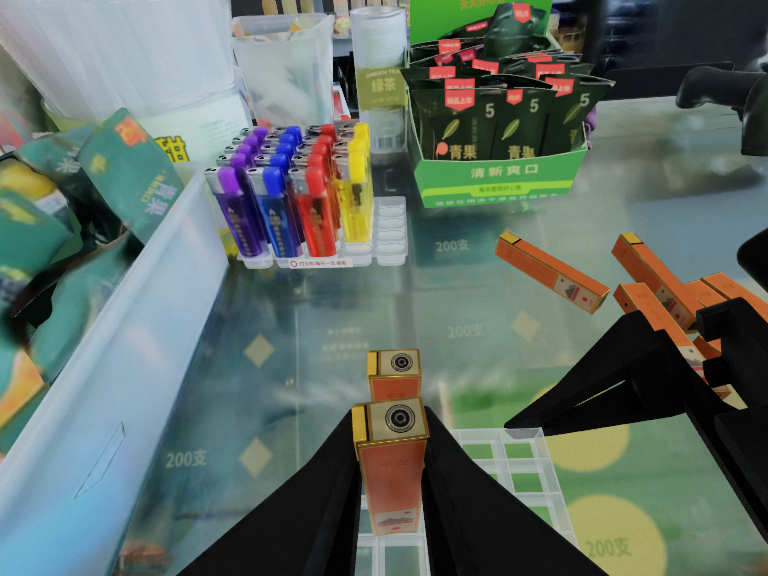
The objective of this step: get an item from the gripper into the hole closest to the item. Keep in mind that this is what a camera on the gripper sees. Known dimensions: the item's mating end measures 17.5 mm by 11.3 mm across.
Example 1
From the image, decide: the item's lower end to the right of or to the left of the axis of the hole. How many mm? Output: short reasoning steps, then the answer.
Bottom at x=394, y=517, hole at x=400, y=514
Gap along the axis ≈ 7.1 mm
Pushed straight in, it lands at x=394, y=522
Its miss has a component of 6.2 px to the left
Scale that way ≈ 2.44 px/mm
Offset = 6.2 / 2.44 = 2.5 mm
Final answer: 2.5 mm left
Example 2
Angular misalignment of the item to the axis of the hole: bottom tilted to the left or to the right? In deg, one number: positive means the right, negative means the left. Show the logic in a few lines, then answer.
Bottom at x=394, y=517
50 mm back along its center line: x=392, y=468
If it were straight, that would be at x=390, y=472
The difference has a component of 2.2 px to the right
At about 3.35 px/mm, that's 2.2 / 3.35 = 0.7 mm
Its top leans asin(0.7 / 50) = 1° that way, so its bottom points to the left
Final answer: -1
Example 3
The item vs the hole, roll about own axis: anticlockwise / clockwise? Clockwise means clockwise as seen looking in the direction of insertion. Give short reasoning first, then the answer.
Across its bottom, its midline runs from x=372, y=520 to x=416, y=514
Matched to the hole, that would run from x=371, y=517 to x=416, y=517
So it's rolled about 7° anticlockwise
Final answer: Anticlockwise
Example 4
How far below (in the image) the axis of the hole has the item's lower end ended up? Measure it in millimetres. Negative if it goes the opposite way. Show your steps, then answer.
Bottom at x=394, y=517, hole at x=400, y=514
Gap along the axis ≈ 7.1 mm
Pushed straight in, it lands at x=394, y=522
Its miss has a component of 7.8 px toward the bottom of the picture
Scale that way ≈ 2.81 px/mm
Offset = 7.8 / 2.81 = 2.8 mm
Final answer: +2.8
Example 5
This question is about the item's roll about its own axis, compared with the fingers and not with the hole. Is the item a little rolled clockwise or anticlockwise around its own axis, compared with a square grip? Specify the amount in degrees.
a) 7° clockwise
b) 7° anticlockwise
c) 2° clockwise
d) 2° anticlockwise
b
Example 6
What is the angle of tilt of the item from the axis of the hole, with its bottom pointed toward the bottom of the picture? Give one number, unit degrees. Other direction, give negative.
+1
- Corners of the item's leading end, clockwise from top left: x=370, y=504, x=413, y=498, x=418, y=530, x=373, y=537
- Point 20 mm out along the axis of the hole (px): x=399, y=499
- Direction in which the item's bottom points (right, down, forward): [0.03, 0.72, 0.69]
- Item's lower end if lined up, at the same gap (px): x=400, y=509
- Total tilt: 1°
